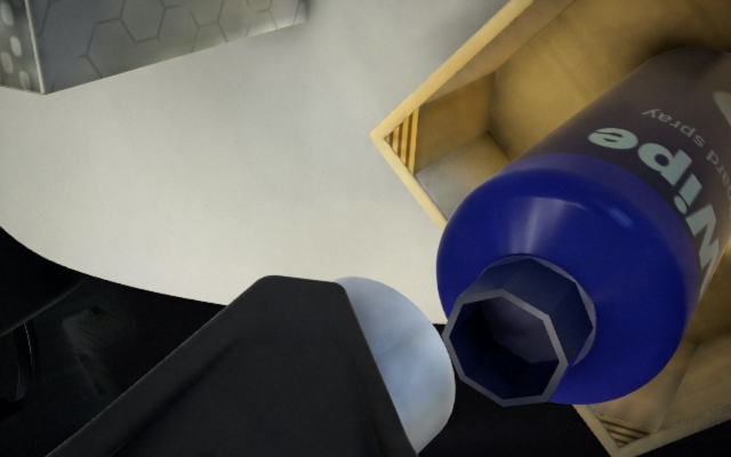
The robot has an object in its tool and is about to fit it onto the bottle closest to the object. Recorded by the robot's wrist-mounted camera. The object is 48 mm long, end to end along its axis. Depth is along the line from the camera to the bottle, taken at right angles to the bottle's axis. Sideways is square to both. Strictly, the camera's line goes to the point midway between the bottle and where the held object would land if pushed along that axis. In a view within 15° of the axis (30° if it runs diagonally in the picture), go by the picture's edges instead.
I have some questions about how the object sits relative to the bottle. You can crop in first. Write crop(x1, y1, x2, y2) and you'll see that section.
crop(280, 67, 670, 457)
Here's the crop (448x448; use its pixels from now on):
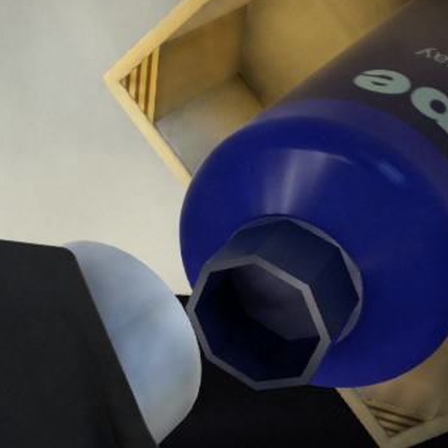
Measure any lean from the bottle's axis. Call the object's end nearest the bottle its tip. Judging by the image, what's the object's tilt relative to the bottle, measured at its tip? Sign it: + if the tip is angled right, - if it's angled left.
3°
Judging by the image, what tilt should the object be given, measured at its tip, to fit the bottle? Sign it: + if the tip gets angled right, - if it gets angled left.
-3°
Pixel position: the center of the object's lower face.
(108, 338)
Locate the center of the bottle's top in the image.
(255, 323)
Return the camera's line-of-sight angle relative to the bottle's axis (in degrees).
38°
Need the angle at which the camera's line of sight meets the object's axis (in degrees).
45°
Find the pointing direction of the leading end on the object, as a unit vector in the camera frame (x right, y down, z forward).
[0.57, -0.31, 0.76]
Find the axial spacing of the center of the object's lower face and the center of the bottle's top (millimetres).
24.1 mm
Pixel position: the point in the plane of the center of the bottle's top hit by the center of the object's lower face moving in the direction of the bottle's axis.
(188, 264)
